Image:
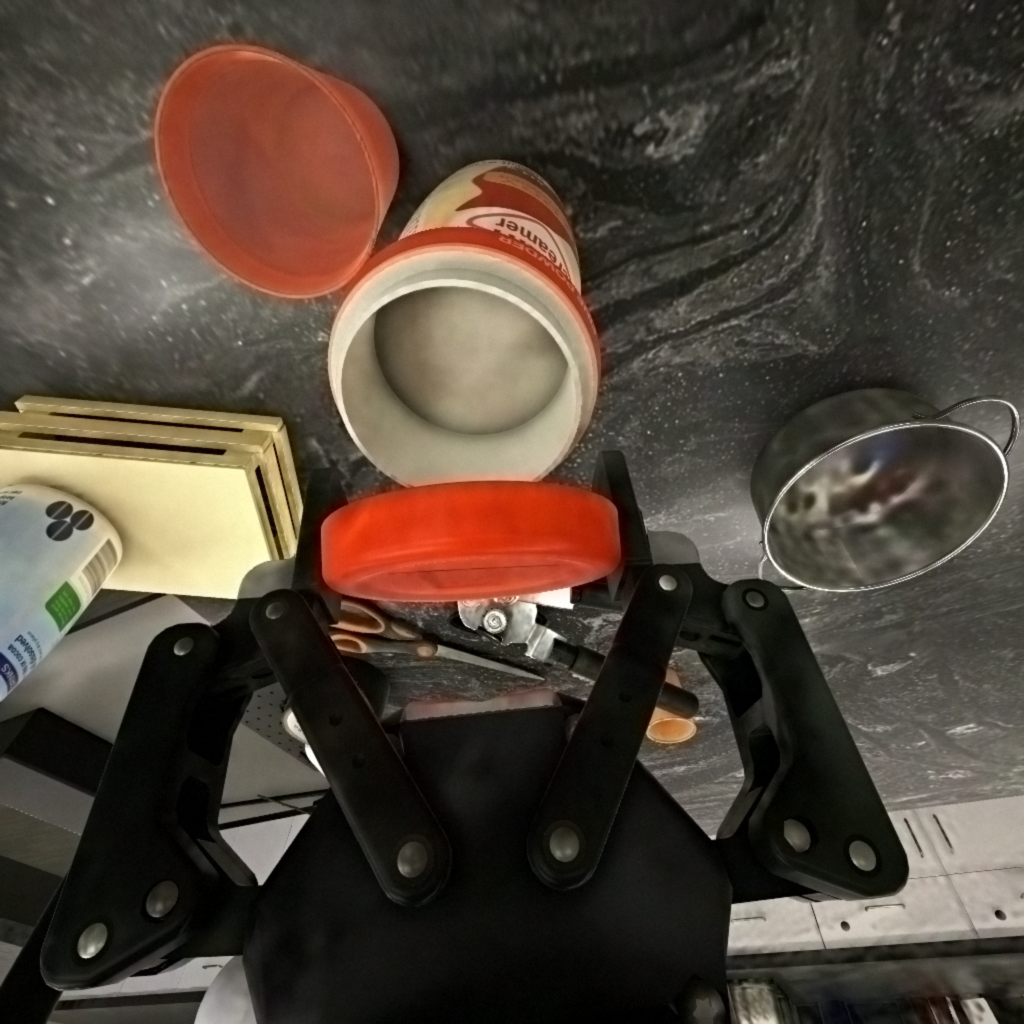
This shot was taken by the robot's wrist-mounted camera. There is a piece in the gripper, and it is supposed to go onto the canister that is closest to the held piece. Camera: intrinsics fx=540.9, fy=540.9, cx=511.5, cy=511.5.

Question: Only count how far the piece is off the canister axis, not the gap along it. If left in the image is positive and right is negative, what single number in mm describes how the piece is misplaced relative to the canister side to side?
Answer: -9.2 mm
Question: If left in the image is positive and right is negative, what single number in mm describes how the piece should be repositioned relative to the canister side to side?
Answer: +9.2 mm
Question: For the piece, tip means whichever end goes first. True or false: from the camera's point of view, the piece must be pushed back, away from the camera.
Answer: False
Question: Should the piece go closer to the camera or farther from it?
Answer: Closer
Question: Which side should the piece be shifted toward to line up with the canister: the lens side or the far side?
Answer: the lens side
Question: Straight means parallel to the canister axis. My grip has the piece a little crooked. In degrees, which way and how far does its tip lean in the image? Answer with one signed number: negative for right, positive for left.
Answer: 12°
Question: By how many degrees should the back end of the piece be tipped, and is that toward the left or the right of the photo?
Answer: 12°, toward the left.
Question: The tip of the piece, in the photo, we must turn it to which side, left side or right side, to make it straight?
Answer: right
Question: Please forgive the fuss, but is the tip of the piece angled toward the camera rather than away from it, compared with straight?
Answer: Yes
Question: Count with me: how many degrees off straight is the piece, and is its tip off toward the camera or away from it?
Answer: 33 degrees, toward the camera.
